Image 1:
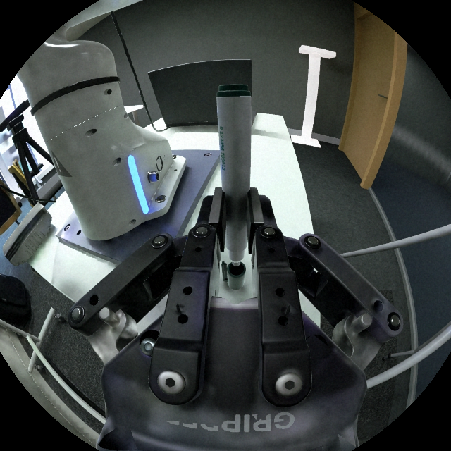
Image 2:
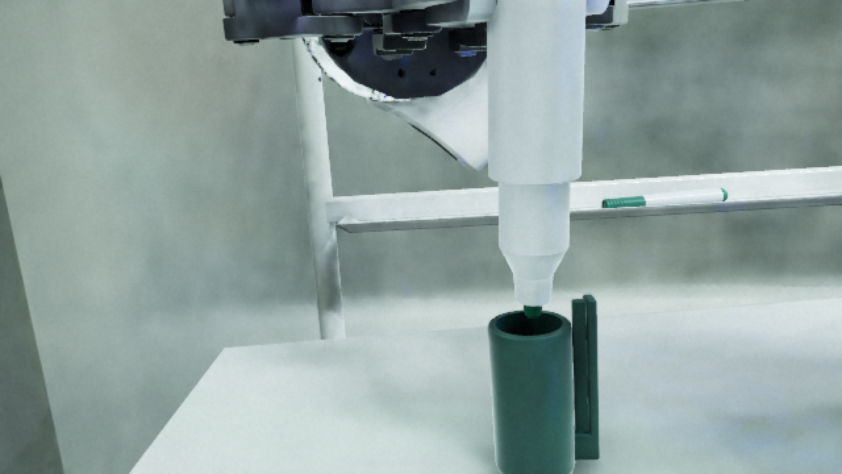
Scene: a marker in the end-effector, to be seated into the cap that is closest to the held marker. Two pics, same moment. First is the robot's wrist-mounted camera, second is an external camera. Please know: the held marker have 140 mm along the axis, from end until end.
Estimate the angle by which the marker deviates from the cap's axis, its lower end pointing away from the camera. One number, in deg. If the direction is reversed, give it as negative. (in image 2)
5
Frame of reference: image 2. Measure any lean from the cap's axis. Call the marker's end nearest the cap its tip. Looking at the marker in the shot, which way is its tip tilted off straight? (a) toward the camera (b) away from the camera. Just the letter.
b
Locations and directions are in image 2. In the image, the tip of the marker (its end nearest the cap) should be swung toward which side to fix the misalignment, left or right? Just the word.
right
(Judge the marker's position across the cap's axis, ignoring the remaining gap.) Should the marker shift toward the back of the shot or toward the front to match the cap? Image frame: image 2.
Toward the back
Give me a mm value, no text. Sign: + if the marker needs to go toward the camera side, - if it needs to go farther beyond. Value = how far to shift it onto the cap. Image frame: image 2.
-1.8
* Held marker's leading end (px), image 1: (236, 265)
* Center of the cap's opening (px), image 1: (236, 268)
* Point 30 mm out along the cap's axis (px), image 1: (236, 250)
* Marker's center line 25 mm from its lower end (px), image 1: (236, 248)
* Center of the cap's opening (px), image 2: (528, 323)
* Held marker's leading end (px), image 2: (532, 317)
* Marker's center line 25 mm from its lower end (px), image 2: (533, 200)
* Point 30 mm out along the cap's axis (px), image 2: (524, 182)
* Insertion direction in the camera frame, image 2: [0.07, 0.97, 0.22]
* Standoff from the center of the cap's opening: 2.0 mm
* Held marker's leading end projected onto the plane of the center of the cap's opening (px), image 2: (533, 326)
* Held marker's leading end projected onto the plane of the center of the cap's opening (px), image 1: (236, 266)
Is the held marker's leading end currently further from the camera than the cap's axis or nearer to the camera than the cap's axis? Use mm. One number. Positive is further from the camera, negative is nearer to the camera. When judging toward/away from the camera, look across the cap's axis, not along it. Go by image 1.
2.0
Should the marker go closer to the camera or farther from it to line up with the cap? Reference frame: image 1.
Closer
